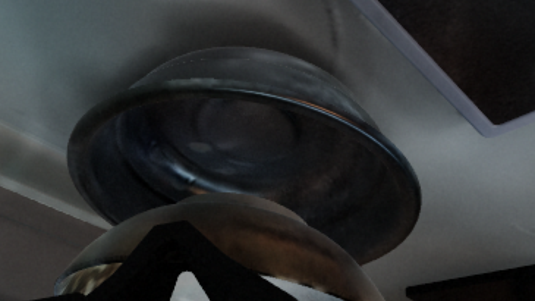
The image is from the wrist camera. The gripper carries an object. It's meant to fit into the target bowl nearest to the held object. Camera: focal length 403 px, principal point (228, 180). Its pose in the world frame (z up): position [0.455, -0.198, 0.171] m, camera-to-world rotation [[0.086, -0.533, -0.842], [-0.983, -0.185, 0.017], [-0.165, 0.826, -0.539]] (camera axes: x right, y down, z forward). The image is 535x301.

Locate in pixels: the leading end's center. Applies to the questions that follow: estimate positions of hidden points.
(237, 234)
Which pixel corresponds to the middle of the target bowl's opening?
(235, 213)
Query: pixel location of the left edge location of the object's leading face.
(165, 222)
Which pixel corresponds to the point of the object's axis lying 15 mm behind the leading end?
(234, 256)
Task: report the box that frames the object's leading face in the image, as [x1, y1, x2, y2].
[165, 192, 312, 267]
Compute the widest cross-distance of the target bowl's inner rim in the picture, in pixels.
334 px
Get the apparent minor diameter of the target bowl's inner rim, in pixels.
168 px
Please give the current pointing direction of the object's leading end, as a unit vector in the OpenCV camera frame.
[0.15, -0.80, 0.59]
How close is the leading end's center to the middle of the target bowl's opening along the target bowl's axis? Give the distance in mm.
20.5 mm
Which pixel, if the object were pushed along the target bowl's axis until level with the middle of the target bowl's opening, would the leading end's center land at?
(242, 206)
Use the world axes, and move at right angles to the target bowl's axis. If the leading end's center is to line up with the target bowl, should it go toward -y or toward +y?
+y
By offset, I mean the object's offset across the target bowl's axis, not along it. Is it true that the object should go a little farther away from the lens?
Yes
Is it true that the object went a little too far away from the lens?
No
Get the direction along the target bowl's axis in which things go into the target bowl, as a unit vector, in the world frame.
[0.00, 0.00, -1.00]
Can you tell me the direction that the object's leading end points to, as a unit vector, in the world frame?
[-0.06, 0.01, -1.00]
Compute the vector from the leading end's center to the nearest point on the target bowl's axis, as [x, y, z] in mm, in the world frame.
[-10.8, 3.8, 0.0]
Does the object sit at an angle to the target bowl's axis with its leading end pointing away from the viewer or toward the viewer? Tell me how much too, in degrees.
away, 3°
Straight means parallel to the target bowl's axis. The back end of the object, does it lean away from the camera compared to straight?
No
